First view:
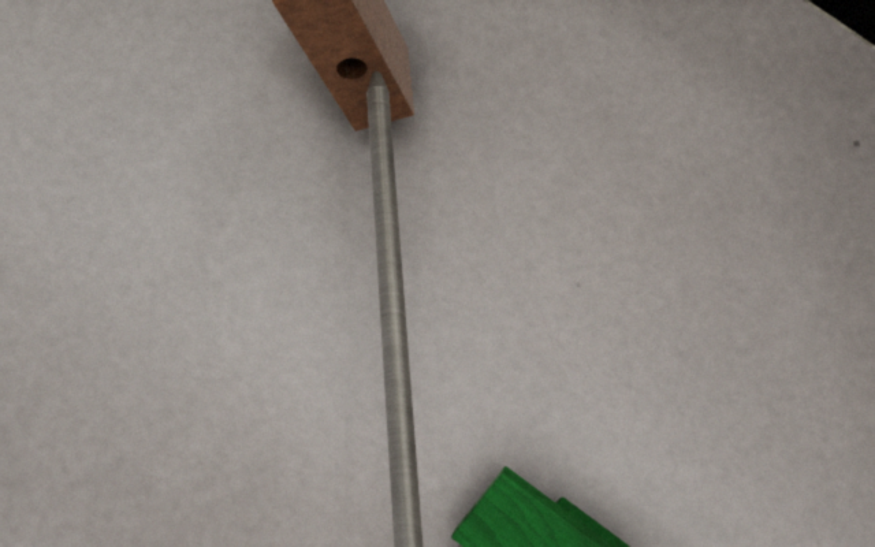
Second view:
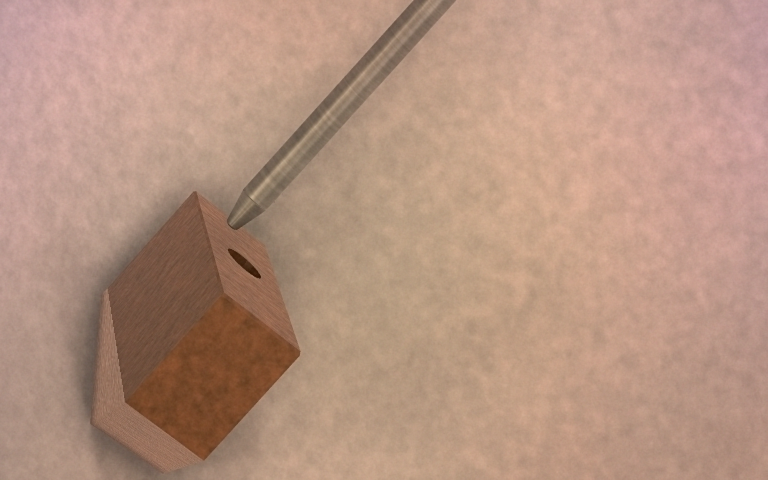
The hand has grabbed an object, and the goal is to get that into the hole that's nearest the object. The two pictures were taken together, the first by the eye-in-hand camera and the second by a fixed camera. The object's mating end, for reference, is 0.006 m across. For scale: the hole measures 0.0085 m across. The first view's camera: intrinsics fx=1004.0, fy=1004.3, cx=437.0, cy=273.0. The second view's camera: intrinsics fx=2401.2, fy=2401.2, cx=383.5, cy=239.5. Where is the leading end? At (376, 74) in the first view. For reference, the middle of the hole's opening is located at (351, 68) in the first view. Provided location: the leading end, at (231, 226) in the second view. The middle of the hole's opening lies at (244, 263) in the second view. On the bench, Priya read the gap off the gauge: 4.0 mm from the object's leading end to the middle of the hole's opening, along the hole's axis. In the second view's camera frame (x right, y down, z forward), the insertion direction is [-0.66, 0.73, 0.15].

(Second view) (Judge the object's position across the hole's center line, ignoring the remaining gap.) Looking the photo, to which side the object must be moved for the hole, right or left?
Right
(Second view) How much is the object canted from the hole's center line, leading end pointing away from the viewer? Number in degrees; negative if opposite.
1
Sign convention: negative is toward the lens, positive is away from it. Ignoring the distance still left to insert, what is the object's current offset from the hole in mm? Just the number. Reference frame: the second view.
-2
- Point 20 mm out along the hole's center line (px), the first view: (355, 125)
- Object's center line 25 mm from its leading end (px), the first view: (381, 145)
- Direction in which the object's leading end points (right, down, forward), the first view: [-0.08, -0.85, 0.52]
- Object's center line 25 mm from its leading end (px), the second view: (317, 130)
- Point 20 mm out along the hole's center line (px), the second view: (313, 187)
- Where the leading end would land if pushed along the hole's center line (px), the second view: (217, 241)
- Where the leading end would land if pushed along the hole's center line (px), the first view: (375, 62)
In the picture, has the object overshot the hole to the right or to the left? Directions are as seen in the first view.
It has overshot to the right.
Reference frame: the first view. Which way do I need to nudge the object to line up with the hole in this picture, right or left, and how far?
Left, 7 mm
